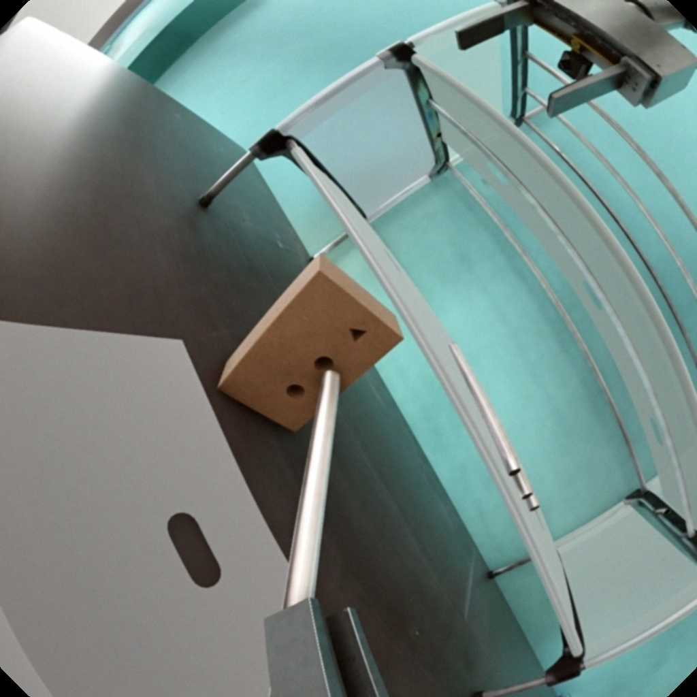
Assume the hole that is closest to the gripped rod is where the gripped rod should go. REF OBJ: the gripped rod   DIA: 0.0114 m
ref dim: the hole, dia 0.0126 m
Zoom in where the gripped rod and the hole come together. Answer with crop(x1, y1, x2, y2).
crop(280, 350, 380, 450)
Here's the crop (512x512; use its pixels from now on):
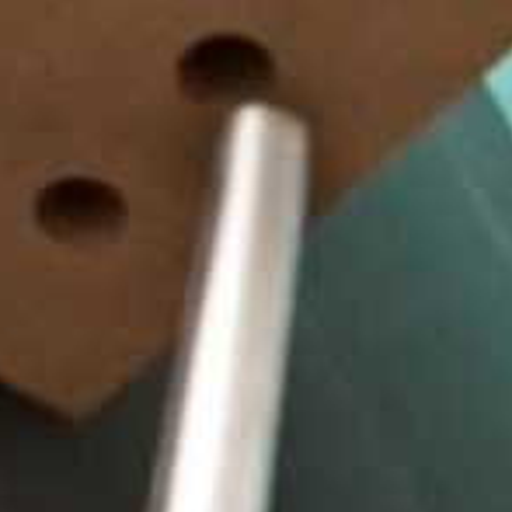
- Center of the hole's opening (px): [226, 75]
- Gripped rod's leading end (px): [264, 141]
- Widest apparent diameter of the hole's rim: 103 px
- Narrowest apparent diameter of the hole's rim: 81 px
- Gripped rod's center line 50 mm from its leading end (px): [215, 458]
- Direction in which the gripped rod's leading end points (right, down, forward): [0.06, -0.58, 0.81]
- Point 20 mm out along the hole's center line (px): [227, 184]
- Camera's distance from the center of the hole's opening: 20.4 cm
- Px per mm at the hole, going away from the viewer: 6.5
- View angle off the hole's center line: 37.8°
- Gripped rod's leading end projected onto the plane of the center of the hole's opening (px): [264, 123]
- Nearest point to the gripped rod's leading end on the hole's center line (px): [226, 93]

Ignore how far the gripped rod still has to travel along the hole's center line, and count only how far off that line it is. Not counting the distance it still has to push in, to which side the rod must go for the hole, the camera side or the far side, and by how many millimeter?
To the camera side, 7.7 mm.

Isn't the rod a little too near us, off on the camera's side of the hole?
No

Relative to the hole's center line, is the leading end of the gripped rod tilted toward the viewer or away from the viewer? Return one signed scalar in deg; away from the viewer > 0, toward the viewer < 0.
-0.5

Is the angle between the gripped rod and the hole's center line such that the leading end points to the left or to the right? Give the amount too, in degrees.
Right, 7.2°

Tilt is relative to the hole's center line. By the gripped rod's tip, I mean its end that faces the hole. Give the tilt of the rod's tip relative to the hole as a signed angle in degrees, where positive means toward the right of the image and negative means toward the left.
+7.2°
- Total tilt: 7.2°
